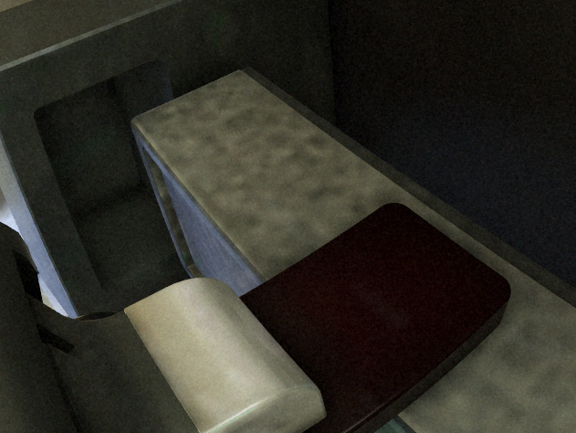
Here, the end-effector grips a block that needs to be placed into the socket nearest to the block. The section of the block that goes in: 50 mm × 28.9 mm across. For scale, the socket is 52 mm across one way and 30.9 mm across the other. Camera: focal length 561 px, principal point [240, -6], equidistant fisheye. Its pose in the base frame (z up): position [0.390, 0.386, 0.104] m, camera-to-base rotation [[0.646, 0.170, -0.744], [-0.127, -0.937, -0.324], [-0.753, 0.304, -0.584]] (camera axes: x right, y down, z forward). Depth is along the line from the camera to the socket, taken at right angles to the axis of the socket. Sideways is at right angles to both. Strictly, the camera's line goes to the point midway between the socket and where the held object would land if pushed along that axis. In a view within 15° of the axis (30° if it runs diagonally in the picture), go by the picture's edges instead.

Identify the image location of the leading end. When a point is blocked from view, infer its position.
[209, 173]
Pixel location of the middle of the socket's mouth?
[129, 184]
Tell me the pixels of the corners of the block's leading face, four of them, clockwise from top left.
[126, 116], [247, 61], [273, 213], [178, 266]
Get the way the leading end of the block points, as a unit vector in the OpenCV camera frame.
[-0.53, -0.29, 0.80]
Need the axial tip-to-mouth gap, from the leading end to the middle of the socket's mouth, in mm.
5.5 mm
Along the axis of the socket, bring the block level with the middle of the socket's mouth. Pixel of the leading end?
[195, 164]
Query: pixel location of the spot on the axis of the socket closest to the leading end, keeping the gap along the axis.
[142, 195]
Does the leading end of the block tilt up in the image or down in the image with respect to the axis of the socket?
up
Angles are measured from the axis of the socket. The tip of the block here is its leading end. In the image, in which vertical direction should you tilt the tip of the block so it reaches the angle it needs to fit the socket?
Down
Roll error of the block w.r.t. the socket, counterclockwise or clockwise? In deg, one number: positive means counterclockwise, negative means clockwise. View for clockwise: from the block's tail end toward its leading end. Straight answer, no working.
4
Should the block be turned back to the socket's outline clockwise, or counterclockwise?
clockwise
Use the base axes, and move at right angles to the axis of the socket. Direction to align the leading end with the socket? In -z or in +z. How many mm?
+z, 17.5 mm
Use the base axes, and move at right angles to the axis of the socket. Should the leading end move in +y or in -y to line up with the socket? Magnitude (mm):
+y, 4.0 mm
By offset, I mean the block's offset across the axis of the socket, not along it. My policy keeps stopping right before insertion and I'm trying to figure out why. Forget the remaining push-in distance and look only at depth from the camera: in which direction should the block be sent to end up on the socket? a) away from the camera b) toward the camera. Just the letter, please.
b
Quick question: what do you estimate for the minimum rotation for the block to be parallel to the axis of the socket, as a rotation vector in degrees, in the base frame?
[0, 9, 5]
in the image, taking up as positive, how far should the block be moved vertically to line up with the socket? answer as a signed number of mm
-12.9 mm
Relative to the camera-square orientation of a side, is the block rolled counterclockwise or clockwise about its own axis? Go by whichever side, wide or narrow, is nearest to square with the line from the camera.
clockwise
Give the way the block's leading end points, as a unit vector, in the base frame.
[-0.98, 0.08, -0.16]
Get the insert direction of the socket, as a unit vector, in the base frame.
[-1.00, 0.00, 0.00]
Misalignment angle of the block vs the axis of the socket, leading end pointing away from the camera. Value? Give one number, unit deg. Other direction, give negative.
1
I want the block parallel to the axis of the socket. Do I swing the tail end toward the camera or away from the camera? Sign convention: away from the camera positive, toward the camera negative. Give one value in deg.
1
